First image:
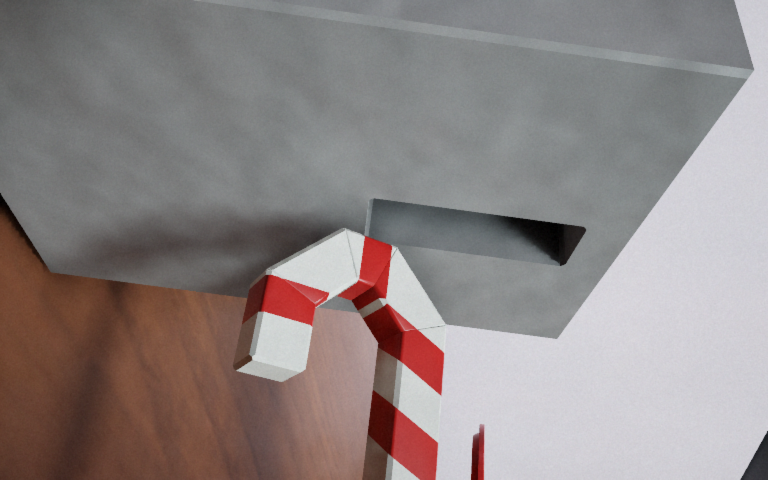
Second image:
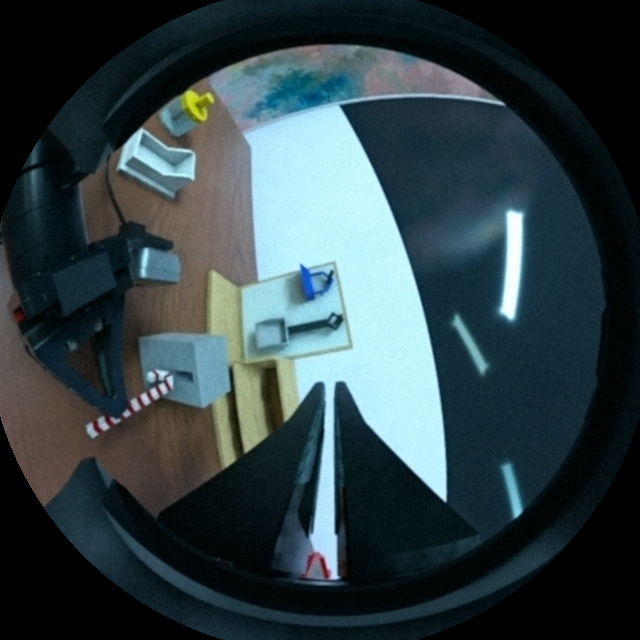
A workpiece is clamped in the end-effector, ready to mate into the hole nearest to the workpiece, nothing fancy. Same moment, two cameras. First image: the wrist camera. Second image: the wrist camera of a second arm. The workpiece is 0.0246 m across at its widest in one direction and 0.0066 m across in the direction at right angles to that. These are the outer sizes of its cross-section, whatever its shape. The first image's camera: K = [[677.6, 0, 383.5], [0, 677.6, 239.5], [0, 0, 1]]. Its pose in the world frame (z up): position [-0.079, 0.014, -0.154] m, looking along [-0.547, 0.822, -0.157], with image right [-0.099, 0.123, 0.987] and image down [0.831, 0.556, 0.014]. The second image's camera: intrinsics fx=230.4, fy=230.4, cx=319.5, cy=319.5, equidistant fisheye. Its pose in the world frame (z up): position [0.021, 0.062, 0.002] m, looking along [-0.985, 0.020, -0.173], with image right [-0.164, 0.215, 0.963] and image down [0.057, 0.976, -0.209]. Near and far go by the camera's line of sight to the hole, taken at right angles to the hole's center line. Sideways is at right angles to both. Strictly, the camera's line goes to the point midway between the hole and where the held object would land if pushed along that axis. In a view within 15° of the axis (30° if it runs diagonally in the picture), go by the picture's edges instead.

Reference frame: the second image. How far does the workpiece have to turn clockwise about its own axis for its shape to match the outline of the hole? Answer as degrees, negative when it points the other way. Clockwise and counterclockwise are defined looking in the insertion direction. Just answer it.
-24.9
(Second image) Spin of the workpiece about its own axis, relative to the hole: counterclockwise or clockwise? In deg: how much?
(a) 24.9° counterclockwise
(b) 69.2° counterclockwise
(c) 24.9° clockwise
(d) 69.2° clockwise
c
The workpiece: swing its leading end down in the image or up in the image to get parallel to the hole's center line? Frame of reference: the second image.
down
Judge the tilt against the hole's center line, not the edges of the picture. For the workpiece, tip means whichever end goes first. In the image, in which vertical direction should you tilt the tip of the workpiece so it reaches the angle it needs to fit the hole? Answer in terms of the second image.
Down
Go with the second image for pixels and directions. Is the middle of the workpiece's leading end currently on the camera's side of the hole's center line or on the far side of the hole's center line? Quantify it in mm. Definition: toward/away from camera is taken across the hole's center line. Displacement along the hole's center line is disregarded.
far side, 13.8 mm
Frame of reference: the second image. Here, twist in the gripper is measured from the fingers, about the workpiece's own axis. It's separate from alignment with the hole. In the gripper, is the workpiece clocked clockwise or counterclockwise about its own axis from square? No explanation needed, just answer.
clockwise
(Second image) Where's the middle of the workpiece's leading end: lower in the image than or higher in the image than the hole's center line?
higher
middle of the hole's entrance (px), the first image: (471, 233)
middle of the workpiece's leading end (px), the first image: (359, 245)
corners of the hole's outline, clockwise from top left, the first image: (369, 197), (588, 227), (564, 266), (363, 239)
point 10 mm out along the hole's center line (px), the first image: (469, 301)
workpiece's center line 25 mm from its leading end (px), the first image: (332, 441)
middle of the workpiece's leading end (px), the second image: (169, 376)
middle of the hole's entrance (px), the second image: (182, 376)
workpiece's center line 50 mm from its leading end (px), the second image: (129, 397)
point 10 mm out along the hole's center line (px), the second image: (174, 378)
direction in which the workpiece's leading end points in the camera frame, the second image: [0.16, -0.16, 0.97]
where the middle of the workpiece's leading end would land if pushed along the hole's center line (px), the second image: (171, 375)
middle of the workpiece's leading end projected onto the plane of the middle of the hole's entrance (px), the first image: (362, 225)
